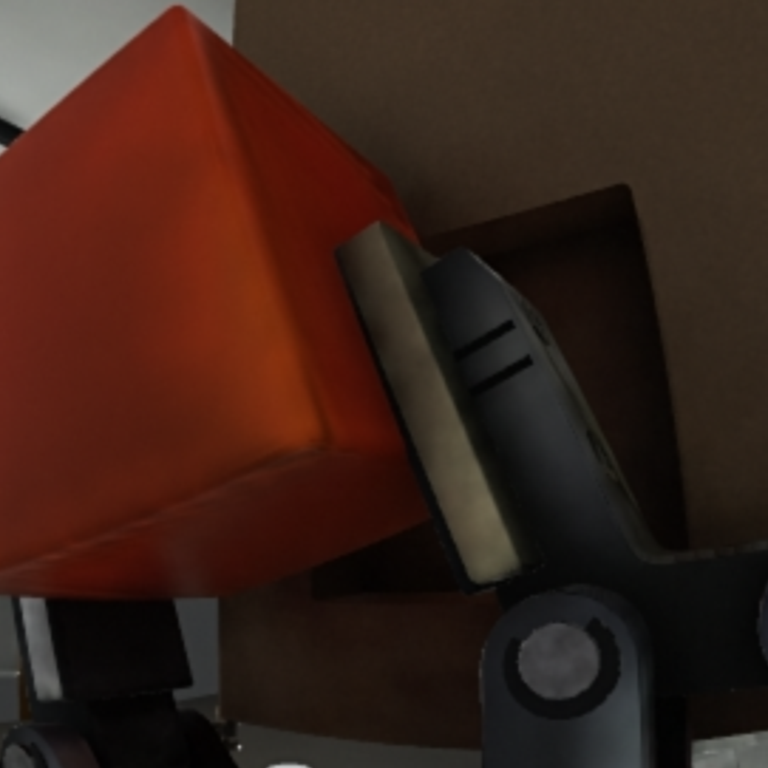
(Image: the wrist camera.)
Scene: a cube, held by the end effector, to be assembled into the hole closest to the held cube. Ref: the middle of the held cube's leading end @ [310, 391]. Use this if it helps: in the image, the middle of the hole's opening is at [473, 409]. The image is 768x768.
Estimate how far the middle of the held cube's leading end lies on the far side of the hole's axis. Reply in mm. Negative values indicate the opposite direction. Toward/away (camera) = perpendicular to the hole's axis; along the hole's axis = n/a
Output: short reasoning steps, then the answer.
Leading end at [310, 391], hole at [473, 409]
Gap along the axis ≈ 3.4 mm
Pushed straight in, it lands at [322, 394]
Its miss has a component of 149.9 px away from the camera
Scale that way ≈ 6.23 px/mm
Offset = 149.9 / 6.23 = 24.1 mm
So: 24.1
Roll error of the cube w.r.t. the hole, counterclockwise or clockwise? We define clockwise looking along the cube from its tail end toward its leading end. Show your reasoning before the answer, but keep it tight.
Across its leading end, its midline runs from [267, 256] to [363, 548]
Matched to the hole, that would run from [309, 237] to [310, 558]
So it's rolled about 20° counterclockwise
So: Counterclockwise
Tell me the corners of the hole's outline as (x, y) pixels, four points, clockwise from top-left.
[304, 266], [629, 180], [691, 580], [311, 602]
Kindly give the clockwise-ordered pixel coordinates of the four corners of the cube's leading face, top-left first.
[161, 323], [389, 175], [527, 473], [226, 598]
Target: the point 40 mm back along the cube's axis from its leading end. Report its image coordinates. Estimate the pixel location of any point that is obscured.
[105, 322]
